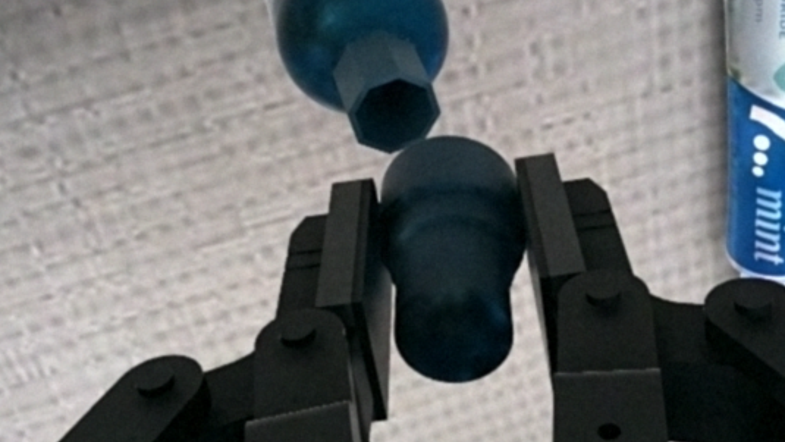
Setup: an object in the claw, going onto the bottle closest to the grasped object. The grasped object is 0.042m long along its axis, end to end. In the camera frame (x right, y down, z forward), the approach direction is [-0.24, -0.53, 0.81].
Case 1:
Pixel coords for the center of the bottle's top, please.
[394, 113]
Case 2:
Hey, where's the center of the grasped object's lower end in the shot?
[450, 193]
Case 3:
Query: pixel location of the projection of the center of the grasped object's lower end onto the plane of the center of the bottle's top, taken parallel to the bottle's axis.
[414, 109]
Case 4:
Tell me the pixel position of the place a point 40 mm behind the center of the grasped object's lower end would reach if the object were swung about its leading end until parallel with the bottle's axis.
[516, 347]
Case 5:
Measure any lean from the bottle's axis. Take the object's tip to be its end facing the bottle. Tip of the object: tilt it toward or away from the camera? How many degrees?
Toward, 9°
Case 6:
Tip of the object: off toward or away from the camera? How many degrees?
Away, 9°
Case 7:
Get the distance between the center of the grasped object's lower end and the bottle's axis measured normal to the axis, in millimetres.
4.0 mm
